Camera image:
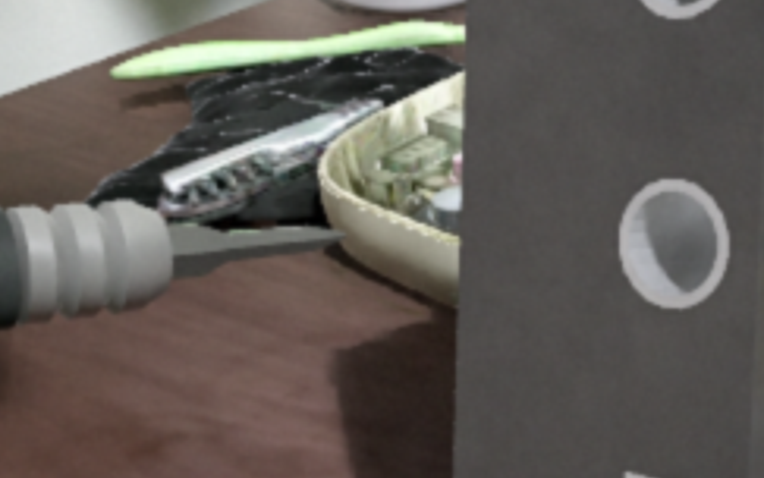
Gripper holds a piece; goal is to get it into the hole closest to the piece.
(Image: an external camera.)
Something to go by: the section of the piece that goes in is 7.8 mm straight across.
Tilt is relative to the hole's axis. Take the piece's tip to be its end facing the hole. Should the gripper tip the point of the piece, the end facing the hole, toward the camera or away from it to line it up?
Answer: Away from it
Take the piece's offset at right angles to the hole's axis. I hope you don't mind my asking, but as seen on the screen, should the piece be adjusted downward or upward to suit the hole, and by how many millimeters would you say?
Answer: Downward, 2.6 mm
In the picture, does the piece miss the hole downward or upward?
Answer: It misses upward in the picture.
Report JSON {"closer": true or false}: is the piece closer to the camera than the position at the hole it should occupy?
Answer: {"closer": false}
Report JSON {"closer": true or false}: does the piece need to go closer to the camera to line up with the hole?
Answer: {"closer": true}
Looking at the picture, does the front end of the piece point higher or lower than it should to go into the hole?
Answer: higher
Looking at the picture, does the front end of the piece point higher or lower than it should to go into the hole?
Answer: higher
